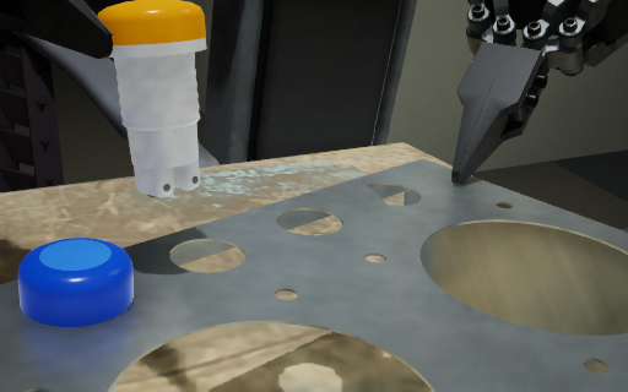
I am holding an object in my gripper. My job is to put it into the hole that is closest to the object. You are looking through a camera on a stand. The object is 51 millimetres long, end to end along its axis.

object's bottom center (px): (169,191)
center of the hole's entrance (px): (207,254)
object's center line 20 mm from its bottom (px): (161,119)
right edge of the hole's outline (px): (245,255)
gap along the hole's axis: 20 mm
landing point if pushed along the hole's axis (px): (168,258)
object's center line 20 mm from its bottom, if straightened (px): (169,121)
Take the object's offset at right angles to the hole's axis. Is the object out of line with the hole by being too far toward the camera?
Yes
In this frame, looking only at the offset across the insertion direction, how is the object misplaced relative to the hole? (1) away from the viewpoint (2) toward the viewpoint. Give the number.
2
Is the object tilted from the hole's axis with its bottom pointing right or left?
right
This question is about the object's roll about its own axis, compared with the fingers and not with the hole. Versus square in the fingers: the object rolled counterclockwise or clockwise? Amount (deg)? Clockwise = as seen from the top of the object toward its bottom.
3° clockwise
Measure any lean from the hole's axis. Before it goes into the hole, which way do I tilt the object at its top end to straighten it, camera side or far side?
Camera side
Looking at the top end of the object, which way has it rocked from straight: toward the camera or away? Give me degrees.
Away from the camera, 7°
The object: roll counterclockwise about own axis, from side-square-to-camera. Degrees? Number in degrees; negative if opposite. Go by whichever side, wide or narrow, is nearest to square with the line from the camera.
34
